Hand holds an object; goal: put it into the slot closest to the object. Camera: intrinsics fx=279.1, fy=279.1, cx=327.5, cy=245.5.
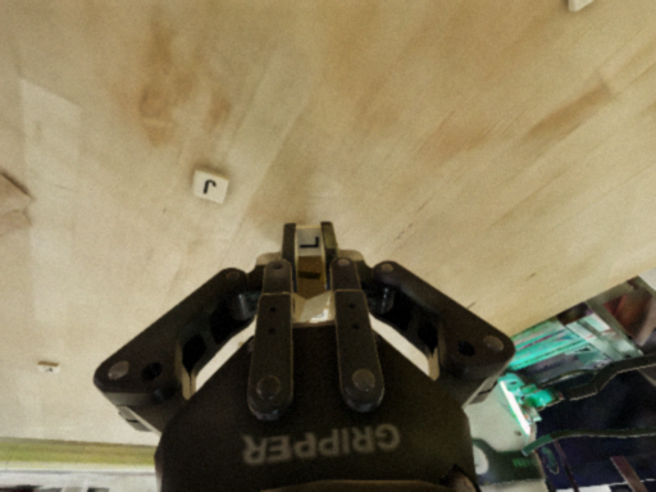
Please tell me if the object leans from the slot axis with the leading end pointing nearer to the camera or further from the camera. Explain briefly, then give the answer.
If it were straight, the object would be seen about 46° from end-on
It's seen about 59° from end-on
Its back end leans 59 - 46 = 13° further from the camera, so its leading end points nearer to the camera
So: Nearer
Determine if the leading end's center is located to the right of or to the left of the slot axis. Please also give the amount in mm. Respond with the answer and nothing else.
1.4 mm left
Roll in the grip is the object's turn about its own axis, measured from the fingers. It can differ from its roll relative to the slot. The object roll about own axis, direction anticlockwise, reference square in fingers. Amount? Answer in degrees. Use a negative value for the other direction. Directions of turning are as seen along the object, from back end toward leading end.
-1
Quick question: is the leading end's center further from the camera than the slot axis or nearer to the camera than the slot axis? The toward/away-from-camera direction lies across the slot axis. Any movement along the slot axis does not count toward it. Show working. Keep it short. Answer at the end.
Leading end at (310, 254), slot at (306, 275)
Gap along the axis ≈ 12.9 mm
Pushed straight in, it lands at (306, 268)
Its miss has a component of 6.6 px further from the camera
Scale that way ≈ 1.16 px/mm
Offset = 6.6 / 1.16 = 5.7 mm
So: Further
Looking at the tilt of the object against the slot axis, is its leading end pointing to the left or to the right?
Right
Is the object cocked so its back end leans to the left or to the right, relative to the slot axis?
Left
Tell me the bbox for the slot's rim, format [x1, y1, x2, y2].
[290, 269, 322, 280]
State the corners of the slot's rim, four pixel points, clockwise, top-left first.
(290, 269), (321, 273), (322, 280), (290, 276)
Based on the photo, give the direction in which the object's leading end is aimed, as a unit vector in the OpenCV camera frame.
[0.00, 0.87, 0.49]
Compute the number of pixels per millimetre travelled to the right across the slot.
1.6
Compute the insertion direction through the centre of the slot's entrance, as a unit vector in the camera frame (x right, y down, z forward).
[-0.25, 0.71, 0.66]
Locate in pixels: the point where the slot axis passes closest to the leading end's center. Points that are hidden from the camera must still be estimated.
(310, 261)
